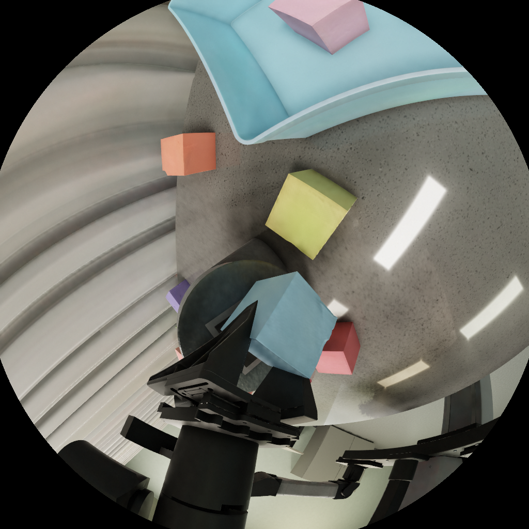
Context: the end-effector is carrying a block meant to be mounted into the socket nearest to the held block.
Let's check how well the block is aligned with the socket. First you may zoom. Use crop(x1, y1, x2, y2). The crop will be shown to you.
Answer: crop(150, 200, 350, 400)
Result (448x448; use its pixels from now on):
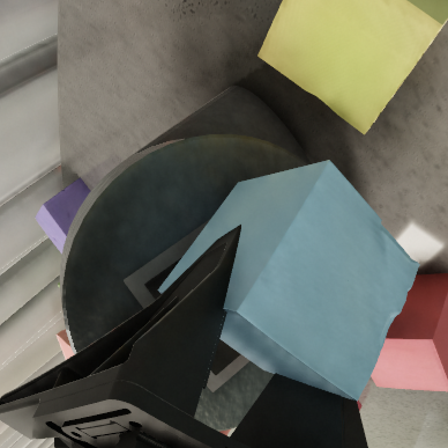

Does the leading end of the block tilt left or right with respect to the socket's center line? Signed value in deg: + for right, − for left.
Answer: -7

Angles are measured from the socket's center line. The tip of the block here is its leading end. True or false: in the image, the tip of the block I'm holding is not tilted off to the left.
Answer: False

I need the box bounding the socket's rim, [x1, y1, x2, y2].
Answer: [144, 211, 300, 375]

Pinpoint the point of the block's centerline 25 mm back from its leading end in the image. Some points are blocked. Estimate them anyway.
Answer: [284, 281]

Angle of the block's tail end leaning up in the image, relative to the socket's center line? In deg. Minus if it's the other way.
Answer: 10

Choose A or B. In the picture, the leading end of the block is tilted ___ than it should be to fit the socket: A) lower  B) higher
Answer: A

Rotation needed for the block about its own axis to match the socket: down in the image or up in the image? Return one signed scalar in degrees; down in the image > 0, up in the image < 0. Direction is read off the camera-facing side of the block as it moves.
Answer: -14

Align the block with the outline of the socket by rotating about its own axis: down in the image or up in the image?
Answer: up

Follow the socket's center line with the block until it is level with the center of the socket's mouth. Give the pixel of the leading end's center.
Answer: [226, 266]

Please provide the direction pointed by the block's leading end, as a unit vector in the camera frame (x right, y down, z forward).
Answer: [-0.56, 0.20, 0.80]

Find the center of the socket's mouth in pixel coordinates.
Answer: [228, 297]

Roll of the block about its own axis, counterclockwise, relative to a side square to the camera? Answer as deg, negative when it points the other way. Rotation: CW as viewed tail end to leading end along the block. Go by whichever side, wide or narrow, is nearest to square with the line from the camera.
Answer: -31

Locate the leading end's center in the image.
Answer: [249, 278]

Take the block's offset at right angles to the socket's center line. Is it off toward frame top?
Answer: Yes

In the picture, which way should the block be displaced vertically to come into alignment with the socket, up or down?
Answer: Down

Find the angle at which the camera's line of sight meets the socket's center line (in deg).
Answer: 29
